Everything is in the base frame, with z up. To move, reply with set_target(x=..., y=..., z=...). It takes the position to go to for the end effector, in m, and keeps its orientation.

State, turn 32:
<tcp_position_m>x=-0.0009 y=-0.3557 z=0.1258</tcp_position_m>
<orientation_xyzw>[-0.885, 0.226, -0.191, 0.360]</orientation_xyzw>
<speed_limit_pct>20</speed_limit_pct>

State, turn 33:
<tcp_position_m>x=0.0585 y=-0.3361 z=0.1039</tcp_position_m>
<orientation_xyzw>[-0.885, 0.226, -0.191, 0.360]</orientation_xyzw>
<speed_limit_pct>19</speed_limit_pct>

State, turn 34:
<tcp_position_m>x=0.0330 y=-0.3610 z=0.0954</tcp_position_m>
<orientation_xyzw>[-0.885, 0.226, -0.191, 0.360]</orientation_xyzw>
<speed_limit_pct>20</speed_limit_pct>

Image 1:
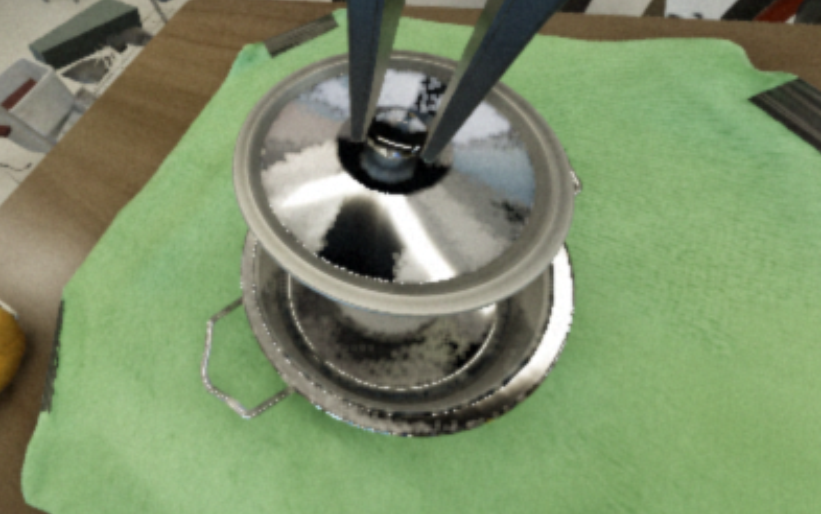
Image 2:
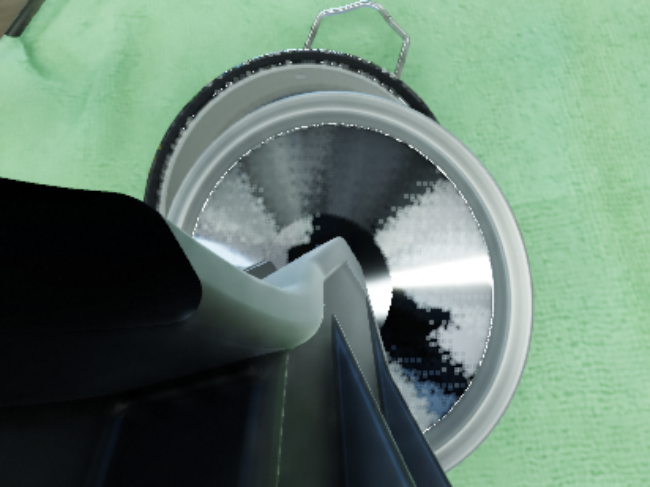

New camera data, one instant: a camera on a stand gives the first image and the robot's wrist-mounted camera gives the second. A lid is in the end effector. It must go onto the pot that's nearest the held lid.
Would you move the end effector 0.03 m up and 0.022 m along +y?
set_target(x=0.0330, y=-0.3390, z=0.1254)
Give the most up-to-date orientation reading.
[-0.885, 0.226, -0.191, 0.360]
